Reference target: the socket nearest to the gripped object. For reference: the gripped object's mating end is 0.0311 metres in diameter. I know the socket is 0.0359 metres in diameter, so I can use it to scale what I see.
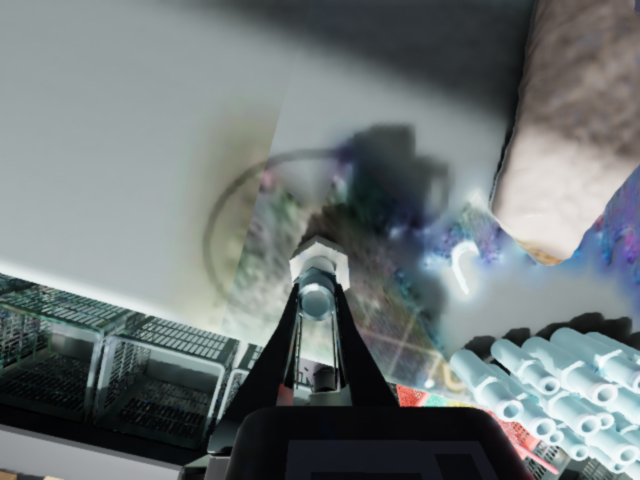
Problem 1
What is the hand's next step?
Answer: Shift the gripped object 2.5 mm right and 1.8 mm to the far side. Then guide it straight in.
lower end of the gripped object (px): (317, 272)
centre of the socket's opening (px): (320, 274)
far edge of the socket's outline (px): (320, 292)
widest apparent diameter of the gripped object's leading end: 34 px
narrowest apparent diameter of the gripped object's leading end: 32 px
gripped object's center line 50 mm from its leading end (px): (316, 296)
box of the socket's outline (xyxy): [300, 255, 339, 292]
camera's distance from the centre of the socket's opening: 18.9 cm
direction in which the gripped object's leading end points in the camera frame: [0.00, -0.15, 0.99]
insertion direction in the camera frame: [-0.02, -0.16, 0.99]

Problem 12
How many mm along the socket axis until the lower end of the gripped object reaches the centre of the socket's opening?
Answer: Unclear from this far: about 0 to 14 mm. A closer look would settle it.
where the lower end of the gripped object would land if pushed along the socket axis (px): (317, 272)
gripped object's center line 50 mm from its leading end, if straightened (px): (317, 296)
